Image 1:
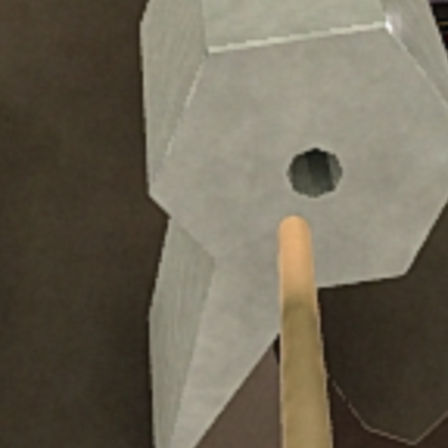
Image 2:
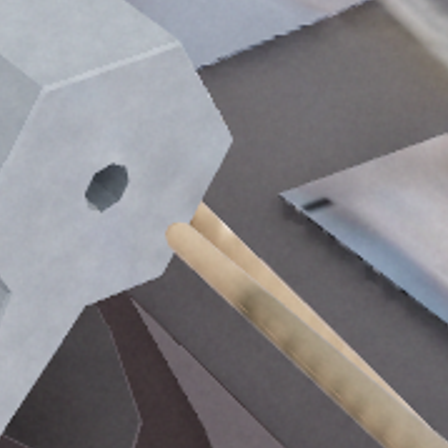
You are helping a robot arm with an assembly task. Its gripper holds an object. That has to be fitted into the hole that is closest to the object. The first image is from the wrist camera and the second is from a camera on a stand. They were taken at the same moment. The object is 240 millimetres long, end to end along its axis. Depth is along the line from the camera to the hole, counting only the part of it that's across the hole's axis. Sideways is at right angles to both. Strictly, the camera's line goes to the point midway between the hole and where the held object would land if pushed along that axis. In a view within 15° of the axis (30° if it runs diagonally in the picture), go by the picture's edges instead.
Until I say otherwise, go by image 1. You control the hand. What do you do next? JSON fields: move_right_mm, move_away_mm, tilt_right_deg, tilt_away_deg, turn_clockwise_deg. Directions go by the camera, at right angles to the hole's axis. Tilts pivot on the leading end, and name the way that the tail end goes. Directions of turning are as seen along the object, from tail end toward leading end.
{"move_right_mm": 3.2, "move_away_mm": 5.1, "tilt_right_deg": 4, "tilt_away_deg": 1, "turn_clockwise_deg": 0}
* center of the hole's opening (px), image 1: [314, 173]
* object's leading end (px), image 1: [293, 223]
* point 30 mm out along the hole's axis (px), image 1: [348, 343]
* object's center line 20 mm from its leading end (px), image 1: [301, 350]
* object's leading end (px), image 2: [173, 230]
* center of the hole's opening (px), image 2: [107, 187]
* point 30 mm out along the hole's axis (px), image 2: [275, 322]
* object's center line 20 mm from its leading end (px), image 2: [281, 326]
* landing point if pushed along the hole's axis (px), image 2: [85, 160]
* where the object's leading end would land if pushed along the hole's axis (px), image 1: [279, 138]

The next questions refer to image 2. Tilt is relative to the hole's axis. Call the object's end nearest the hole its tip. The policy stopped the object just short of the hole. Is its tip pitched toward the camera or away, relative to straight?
Its tip is pitched away from the camera.

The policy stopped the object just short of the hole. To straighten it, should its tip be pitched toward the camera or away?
Its tip should be pitched toward the camera.
